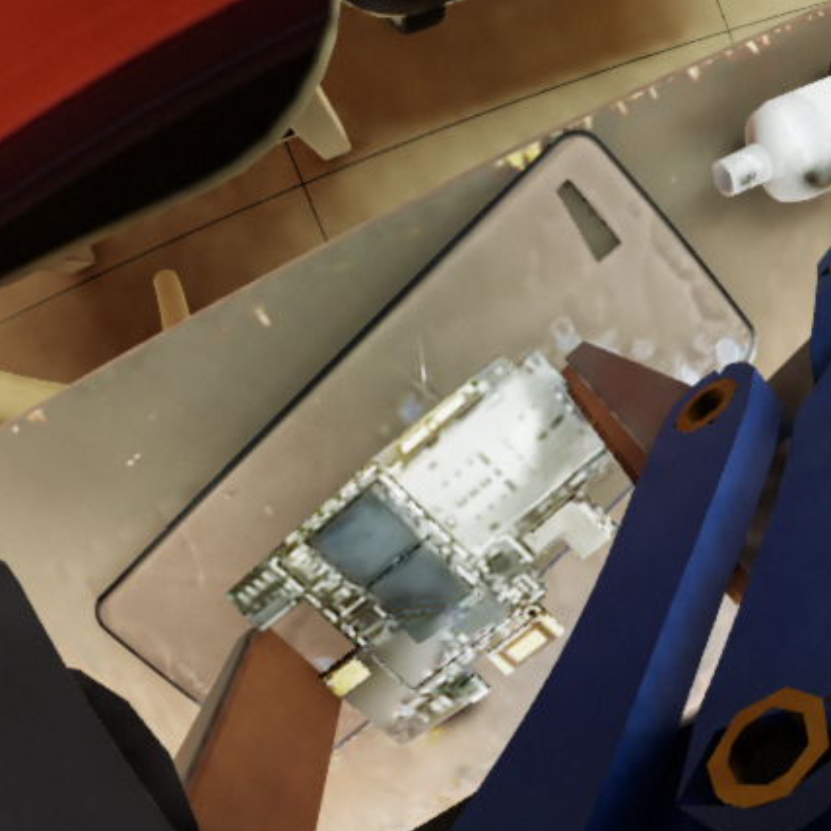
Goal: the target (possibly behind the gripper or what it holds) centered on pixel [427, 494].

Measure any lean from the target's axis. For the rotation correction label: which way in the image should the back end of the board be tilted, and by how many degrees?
Right, 6°
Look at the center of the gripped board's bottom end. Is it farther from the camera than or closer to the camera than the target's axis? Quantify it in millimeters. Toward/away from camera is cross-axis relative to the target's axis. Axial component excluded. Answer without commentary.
Closer, 3.7 mm
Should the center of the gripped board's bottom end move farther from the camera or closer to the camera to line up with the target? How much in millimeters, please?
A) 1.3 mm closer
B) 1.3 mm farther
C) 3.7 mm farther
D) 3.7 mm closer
C
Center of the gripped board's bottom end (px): (455, 567)
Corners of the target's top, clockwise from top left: (579, 111), (769, 346), (301, 778), (78, 618)
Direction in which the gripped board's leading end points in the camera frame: [0.01, -0.22, 0.98]
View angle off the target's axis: 24°
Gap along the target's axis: 40.9 mm
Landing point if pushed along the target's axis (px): (421, 480)
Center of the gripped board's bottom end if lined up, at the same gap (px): (461, 584)
